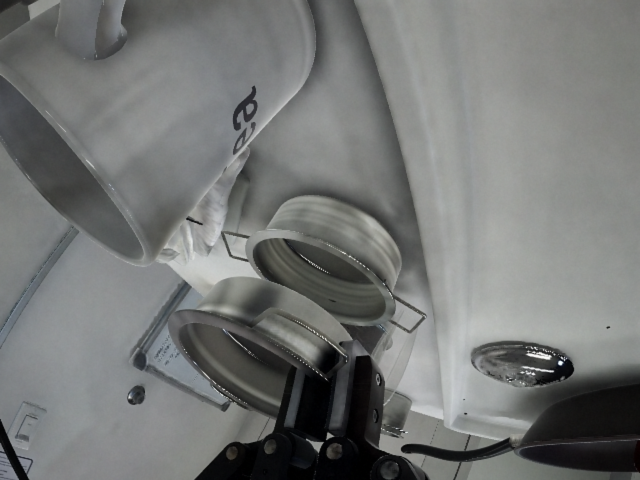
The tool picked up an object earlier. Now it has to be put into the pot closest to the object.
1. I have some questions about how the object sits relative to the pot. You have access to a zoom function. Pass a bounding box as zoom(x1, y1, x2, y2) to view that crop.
zoom(160, 150, 460, 450)
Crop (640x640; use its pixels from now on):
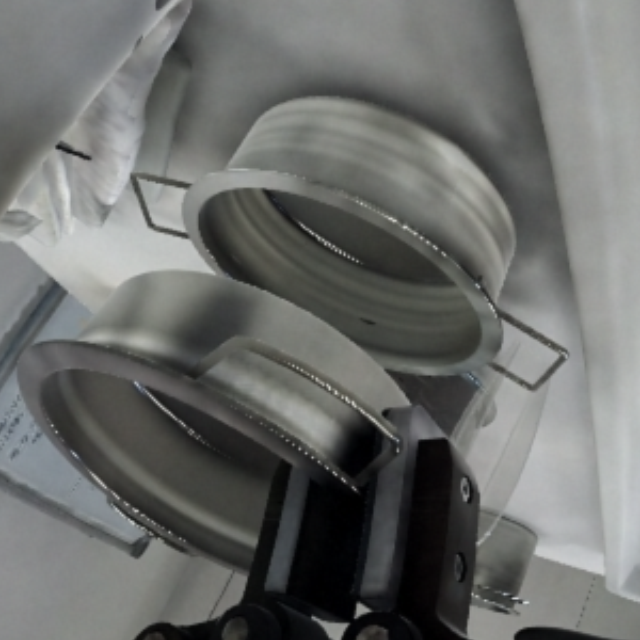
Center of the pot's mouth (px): [333, 290]
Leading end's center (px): [258, 395]
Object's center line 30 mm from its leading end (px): [199, 496]
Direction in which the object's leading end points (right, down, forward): [0.37, -0.60, 0.71]
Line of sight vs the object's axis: 62°
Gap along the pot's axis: 40.0 mm
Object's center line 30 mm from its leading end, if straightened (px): [201, 504]
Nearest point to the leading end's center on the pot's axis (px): [269, 415]
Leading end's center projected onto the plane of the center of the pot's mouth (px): [328, 262]
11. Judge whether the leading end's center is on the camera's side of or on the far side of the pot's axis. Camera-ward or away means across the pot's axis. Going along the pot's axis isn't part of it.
Camera's side
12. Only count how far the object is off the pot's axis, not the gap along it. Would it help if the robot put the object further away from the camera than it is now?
Yes
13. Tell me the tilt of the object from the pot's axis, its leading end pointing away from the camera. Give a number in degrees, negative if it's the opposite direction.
15
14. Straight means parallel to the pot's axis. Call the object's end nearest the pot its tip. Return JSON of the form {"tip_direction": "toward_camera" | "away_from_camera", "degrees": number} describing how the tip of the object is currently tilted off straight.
{"tip_direction": "away_from_camera", "degrees": 15}
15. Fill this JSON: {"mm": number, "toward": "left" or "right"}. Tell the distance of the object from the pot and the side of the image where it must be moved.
{"mm": 4.7, "toward": "right"}
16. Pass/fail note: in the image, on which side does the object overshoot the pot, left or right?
Left
